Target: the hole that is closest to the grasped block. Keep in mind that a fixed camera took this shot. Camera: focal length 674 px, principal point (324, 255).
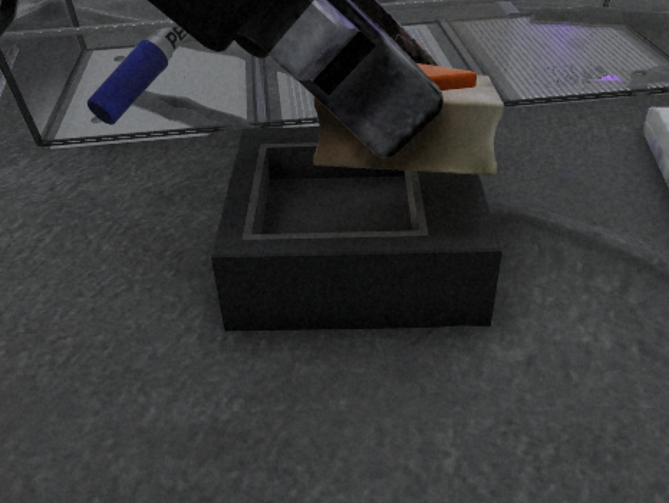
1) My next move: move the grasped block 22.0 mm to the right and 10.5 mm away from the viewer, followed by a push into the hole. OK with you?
No. That move goes the wrong way. Tilt the grasped block's upper end 2.5° to the left and 15.6° toward the viewer, pivoting on its bottom. Turn it 7.0° anticlockwise, as seen from its upper end. Move the grasped block 22.0 mm to the left and 10.5 mm away from the viewer. Then slide it straight in.
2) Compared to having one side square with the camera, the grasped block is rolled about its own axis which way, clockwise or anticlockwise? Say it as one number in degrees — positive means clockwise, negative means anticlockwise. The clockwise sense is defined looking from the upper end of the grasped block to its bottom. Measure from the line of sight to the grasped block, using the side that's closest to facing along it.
+1.0
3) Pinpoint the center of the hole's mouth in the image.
(335, 185)
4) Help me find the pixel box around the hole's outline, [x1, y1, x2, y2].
[251, 143, 419, 234]
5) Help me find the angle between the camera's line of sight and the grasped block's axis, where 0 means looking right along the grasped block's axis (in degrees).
76.2°
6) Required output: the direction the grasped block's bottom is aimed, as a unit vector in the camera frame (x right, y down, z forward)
[-0.02, 0.92, 0.39]
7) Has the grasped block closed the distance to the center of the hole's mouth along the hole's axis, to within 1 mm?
no
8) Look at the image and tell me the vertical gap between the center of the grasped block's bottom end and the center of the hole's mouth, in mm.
19.4 mm
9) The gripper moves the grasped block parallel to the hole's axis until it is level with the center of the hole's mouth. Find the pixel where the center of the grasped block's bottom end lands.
(404, 202)
